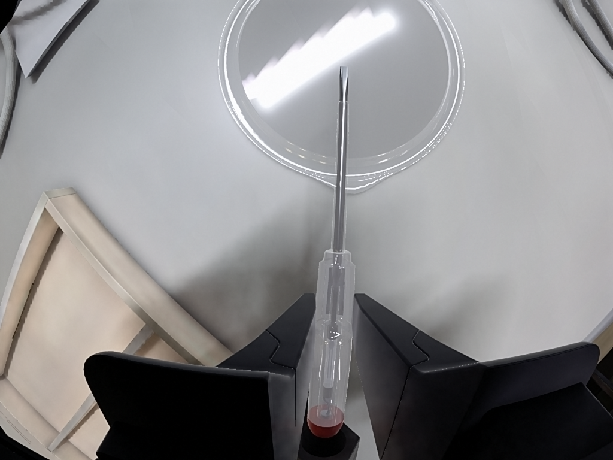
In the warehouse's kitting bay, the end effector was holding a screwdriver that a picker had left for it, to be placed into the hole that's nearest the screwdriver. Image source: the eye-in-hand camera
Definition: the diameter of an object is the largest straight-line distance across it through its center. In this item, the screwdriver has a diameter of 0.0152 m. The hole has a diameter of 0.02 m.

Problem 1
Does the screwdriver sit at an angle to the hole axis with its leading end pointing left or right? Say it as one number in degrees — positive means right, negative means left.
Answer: -0.8
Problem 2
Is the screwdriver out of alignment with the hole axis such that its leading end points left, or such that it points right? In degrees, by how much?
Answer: left, 0.8°
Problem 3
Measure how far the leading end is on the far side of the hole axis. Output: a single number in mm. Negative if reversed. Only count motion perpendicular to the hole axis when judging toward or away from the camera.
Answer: +0.5
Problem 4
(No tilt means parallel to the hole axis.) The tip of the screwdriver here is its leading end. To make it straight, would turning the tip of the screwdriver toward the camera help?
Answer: No
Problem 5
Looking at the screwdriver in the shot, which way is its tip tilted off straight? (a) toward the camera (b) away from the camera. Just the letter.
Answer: a
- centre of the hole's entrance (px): (323, 439)
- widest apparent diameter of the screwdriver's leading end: 29 px
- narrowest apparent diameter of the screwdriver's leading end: 19 px
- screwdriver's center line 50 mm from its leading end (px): (332, 328)
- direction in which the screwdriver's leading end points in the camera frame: [-0.04, 0.99, 0.13]
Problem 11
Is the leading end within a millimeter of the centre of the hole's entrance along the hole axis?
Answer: no
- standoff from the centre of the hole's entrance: 6.9 mm
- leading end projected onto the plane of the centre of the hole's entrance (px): (323, 439)
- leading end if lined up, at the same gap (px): (324, 430)
